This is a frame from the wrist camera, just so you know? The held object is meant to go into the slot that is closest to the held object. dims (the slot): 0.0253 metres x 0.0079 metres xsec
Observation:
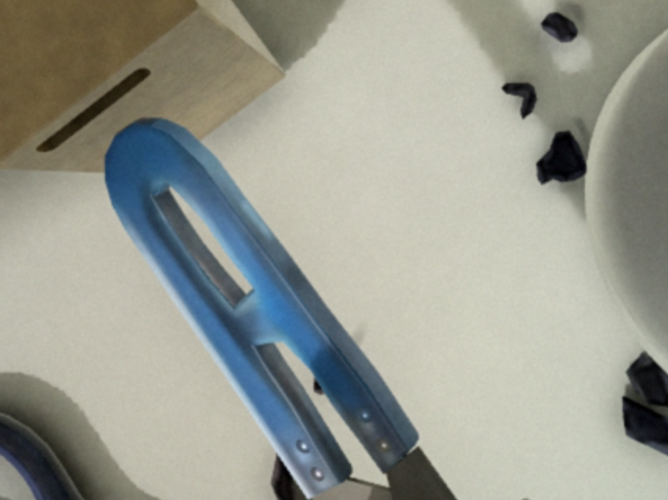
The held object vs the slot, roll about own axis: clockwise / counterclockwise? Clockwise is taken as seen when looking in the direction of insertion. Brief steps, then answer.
Across its leading end, its midline runs from (105, 145) to (141, 111)
Matched to the slot, that would run from (99, 146) to (146, 110)
So it's rolled about 24° counterclockwise
Answer: counterclockwise
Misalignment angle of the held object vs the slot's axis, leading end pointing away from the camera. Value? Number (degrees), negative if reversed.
-3
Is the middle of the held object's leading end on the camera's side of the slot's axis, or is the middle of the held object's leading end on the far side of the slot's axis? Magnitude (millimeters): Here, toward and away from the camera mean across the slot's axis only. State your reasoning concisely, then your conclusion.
Leading end at (123, 128), slot at (93, 111)
Gap along the axis ≈ 7.4 mm
Pushed straight in, it lands at (100, 95)
Its miss has a component of 9.7 px towards the camera
Scale that way ≈ 1.62 px/mm
Offset = 9.7 / 1.62 = 6.0 mm
Answer: camera's side, 6.0 mm
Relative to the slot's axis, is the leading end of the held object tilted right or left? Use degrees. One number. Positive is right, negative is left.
-1
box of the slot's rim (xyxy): [32, 66, 154, 152]
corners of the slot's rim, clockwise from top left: (32, 150), (140, 66), (154, 71), (50, 152)
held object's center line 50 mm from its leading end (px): (294, 370)
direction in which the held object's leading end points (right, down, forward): [-0.58, -0.80, 0.14]
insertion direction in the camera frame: [-0.56, -0.80, 0.20]
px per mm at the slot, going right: 5.5
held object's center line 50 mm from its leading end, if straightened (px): (290, 376)
